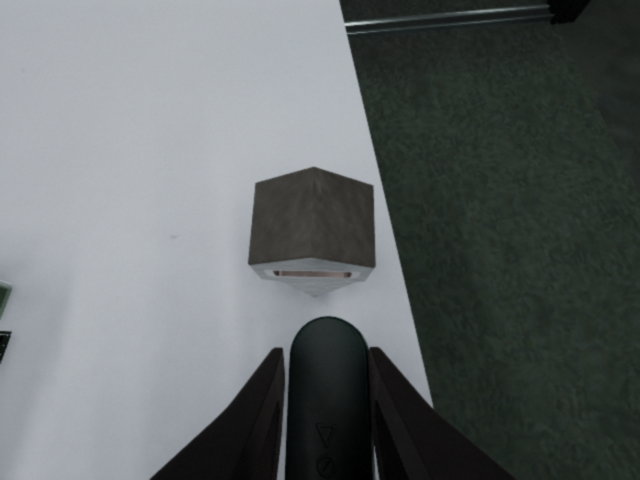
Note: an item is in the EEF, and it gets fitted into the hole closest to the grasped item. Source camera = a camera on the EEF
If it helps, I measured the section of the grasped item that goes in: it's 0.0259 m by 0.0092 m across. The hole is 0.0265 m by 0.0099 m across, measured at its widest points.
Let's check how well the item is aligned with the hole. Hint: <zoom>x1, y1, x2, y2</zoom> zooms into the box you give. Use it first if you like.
<zoom>190, 160, 510, 480</zoom>
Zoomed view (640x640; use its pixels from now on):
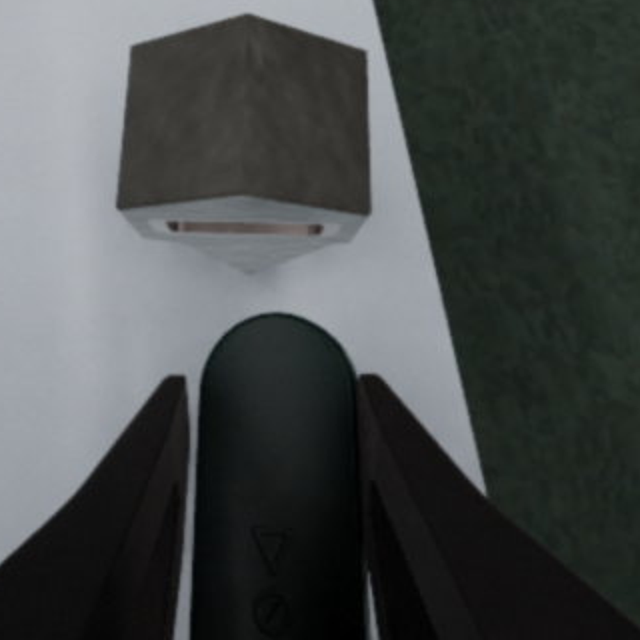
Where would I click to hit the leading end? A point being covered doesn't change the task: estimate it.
[279, 314]
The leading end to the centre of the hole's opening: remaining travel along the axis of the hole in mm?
14 mm
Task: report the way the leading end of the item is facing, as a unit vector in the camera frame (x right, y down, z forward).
[0.01, -0.94, 0.33]
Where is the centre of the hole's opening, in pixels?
[244, 228]
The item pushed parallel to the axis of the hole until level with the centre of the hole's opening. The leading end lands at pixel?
[281, 235]
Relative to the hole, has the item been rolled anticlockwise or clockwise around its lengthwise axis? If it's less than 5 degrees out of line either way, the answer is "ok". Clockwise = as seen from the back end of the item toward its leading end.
Anticlockwise
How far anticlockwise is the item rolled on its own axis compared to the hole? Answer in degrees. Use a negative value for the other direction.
15
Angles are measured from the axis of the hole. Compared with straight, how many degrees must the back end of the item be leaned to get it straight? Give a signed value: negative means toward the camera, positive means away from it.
+2°
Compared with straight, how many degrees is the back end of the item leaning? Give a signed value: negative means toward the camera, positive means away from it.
-2°
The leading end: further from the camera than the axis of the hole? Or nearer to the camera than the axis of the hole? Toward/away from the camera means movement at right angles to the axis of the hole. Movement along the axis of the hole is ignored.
Further
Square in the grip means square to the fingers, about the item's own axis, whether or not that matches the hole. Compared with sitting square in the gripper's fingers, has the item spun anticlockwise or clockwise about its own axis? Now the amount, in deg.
Anticlockwise, 15 degrees
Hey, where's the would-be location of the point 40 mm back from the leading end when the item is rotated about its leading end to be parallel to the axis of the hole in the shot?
[275, 581]
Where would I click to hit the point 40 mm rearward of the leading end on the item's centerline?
[279, 583]
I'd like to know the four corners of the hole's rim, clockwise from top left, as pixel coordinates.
[163, 220], [325, 224], [320, 235], [171, 232]
